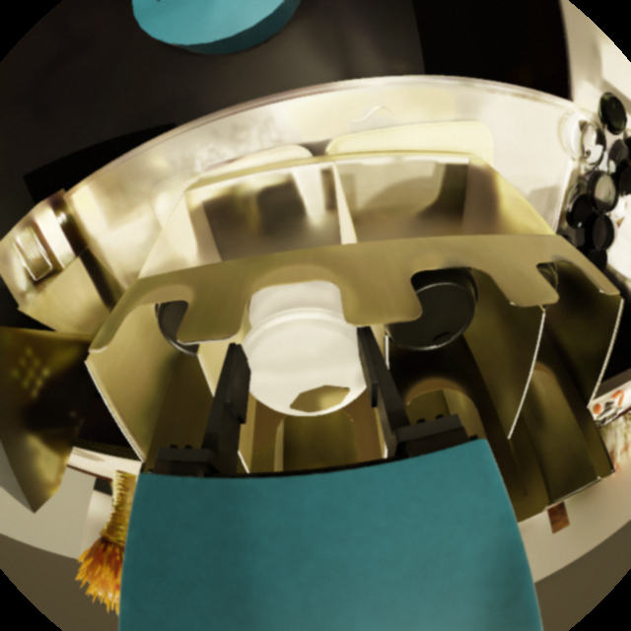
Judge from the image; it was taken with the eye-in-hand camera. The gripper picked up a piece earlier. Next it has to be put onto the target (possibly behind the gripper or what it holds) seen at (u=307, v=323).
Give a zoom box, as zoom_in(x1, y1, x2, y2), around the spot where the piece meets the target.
zoom_in(200, 230, 420, 450)
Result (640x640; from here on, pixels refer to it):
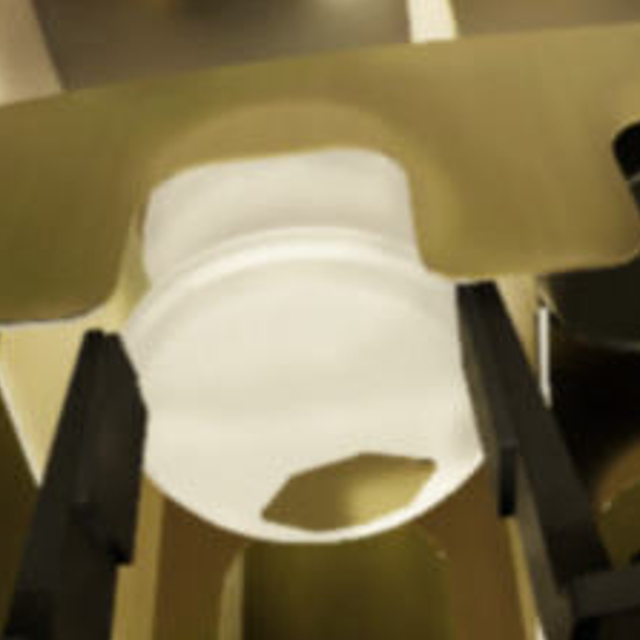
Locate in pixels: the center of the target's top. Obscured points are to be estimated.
[313, 273]
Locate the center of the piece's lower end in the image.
[310, 398]
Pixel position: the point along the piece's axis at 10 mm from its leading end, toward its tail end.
[312, 428]
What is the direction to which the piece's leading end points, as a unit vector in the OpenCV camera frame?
[-0.05, -0.52, 0.85]
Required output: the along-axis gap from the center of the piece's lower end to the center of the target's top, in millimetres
41.6
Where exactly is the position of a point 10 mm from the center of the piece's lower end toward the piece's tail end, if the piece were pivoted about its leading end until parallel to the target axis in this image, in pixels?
[310, 434]
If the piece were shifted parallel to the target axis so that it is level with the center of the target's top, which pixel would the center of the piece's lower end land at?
[311, 273]
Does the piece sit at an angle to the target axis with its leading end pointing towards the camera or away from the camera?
away
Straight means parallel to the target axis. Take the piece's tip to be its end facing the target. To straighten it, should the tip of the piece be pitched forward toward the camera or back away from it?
The tip should be pitched forward toward the camera.
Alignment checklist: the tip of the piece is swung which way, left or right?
left
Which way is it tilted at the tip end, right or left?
left
